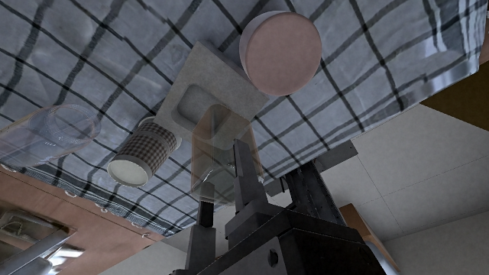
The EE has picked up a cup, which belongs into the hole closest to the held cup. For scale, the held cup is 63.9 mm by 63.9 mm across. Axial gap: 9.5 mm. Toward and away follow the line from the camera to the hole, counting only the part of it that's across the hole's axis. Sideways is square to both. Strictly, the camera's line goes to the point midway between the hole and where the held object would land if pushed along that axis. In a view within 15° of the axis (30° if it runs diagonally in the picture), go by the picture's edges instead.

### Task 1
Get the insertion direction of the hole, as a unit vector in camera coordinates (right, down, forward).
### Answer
[0.01, -0.54, 0.84]
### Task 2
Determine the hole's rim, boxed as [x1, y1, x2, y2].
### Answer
[167, 78, 234, 142]
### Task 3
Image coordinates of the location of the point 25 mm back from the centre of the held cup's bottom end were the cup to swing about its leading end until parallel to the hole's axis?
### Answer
(219, 139)
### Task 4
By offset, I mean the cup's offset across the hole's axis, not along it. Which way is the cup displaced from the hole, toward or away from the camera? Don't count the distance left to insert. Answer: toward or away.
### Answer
away
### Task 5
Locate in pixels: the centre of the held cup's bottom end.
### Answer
(222, 129)
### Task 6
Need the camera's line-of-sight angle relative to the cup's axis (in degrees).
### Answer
36
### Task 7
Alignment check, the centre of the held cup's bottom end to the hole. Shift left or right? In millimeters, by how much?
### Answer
33.1 mm left
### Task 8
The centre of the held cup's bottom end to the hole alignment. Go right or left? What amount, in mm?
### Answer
33.1 mm left
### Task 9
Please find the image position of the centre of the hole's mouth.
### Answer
(200, 114)
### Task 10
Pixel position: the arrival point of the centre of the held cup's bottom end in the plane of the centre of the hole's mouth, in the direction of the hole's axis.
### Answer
(222, 126)
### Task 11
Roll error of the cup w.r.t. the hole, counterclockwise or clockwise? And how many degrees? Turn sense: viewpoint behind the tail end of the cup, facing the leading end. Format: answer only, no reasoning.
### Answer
1° counterclockwise
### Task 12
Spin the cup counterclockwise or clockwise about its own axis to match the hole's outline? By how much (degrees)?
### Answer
1° clockwise
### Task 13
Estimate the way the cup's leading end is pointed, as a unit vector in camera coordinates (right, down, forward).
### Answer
[-0.17, -0.62, 0.76]
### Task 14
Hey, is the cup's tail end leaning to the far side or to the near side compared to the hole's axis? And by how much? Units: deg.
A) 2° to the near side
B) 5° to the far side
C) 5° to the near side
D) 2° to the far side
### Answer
D
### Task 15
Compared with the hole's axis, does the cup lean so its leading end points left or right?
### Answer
left
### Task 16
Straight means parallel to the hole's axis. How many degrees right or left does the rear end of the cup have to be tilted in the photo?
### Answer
12° left.
